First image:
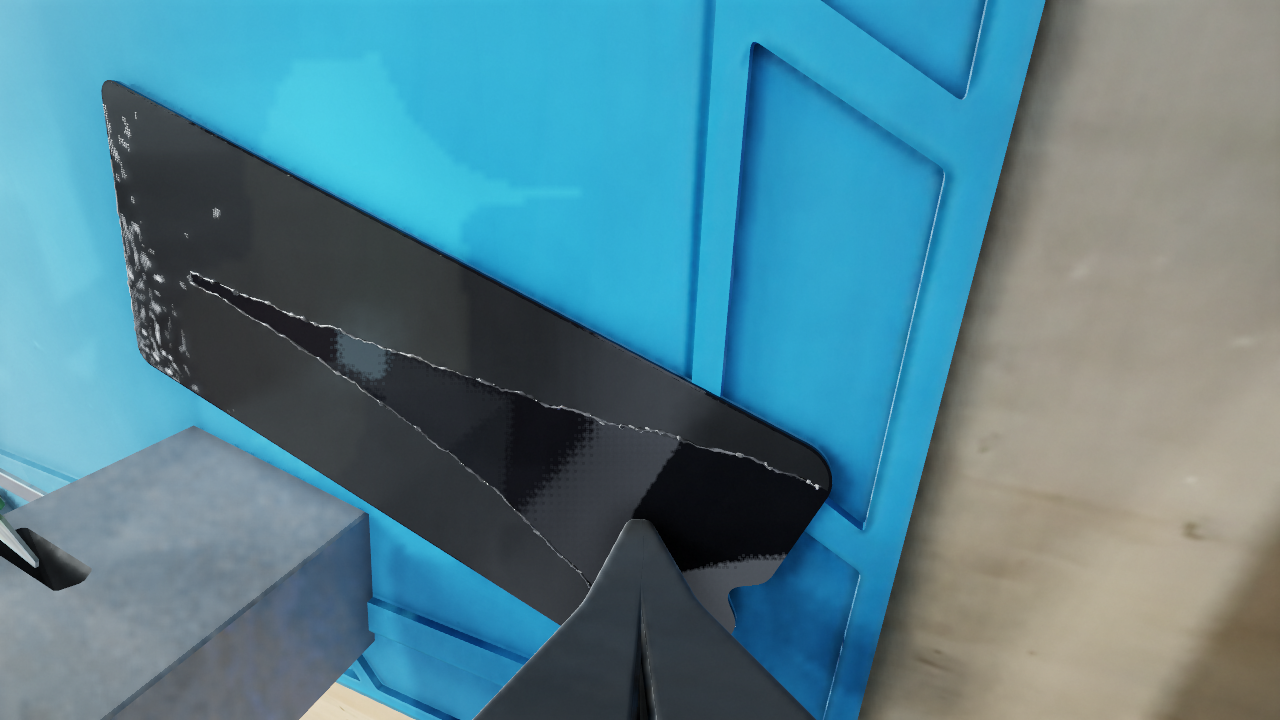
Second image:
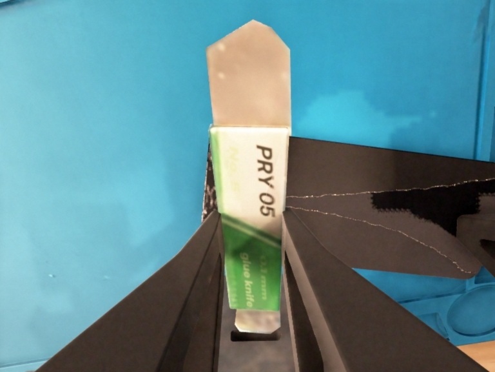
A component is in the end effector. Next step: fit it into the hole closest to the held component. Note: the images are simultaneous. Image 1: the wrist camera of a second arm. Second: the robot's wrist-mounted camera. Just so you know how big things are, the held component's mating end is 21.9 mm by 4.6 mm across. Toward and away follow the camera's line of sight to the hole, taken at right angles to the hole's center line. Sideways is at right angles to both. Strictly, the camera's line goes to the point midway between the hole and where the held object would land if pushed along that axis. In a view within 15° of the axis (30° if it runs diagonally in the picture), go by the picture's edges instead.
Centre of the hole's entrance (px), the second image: (256, 335)
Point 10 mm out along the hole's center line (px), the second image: (255, 319)
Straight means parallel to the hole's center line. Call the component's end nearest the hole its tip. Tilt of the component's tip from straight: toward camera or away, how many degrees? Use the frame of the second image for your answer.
Away, 9°
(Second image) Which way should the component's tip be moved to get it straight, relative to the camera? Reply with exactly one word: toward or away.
toward
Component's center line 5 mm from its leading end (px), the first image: (5, 537)
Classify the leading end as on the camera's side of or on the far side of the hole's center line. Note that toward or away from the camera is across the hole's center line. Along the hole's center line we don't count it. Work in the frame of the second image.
Camera's side
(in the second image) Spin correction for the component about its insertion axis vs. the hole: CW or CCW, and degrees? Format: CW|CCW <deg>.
CCW 3
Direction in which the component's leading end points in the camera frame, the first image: [-0.11, 0.79, 0.60]
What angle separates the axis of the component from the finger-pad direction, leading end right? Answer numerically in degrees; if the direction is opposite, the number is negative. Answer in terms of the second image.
-1
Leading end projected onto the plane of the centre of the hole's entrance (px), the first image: (25, 567)
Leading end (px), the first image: (18, 552)
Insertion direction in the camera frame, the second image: [0.02, 0.92, 0.40]
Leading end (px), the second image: (256, 333)
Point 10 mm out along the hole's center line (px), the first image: (25, 523)
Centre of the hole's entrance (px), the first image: (41, 558)
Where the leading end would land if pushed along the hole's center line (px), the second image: (256, 339)
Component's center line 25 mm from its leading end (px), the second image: (255, 296)
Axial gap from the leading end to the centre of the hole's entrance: 4.2 mm
